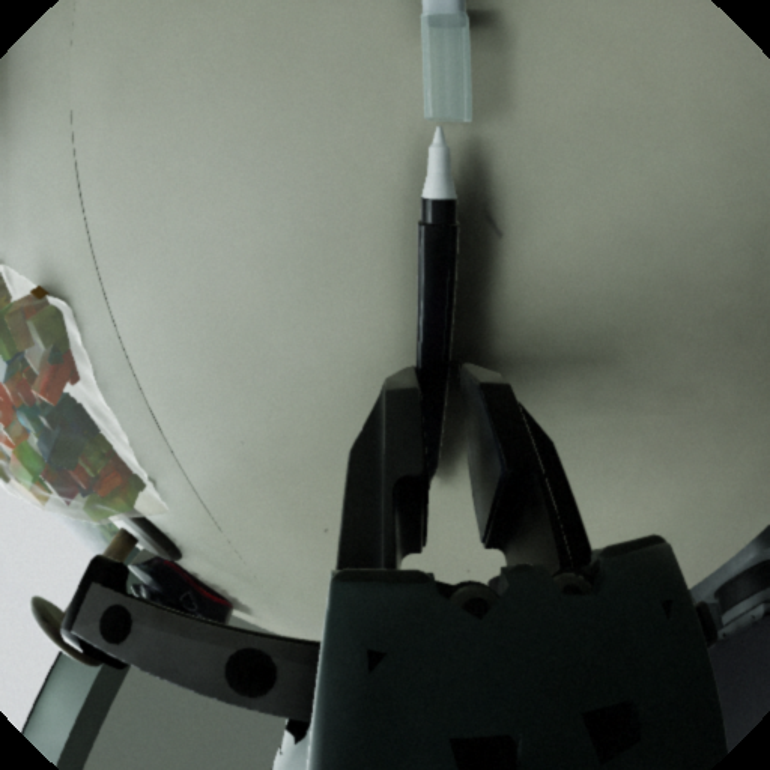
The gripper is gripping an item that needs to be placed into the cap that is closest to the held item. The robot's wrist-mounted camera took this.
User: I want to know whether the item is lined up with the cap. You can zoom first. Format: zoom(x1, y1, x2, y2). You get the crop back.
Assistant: zoom(360, 110, 520, 270)
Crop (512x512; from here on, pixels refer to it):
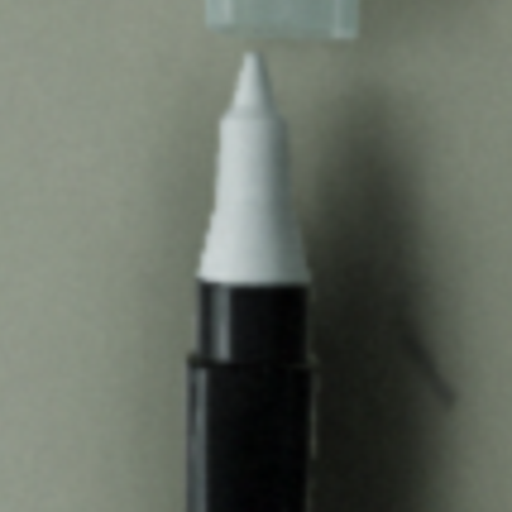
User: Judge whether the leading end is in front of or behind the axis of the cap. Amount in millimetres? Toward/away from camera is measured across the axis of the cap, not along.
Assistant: Can't tell exactly from this view: probably between 11 mm in front and 4 mm behind. I'd look again from closer, or from another side.
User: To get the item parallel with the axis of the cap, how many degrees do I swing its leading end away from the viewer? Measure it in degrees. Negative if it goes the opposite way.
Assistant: 0
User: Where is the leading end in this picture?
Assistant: (254, 50)
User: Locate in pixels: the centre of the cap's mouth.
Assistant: (283, 31)
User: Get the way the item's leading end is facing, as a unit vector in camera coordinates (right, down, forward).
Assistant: [-0.03, -0.79, -0.61]
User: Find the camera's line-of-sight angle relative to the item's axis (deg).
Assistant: 85°
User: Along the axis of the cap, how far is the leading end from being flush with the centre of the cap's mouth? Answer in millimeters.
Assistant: 2 mm
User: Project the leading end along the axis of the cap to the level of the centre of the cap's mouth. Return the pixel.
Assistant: (254, 28)
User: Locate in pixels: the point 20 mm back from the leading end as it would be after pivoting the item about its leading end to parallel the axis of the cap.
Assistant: (255, 312)
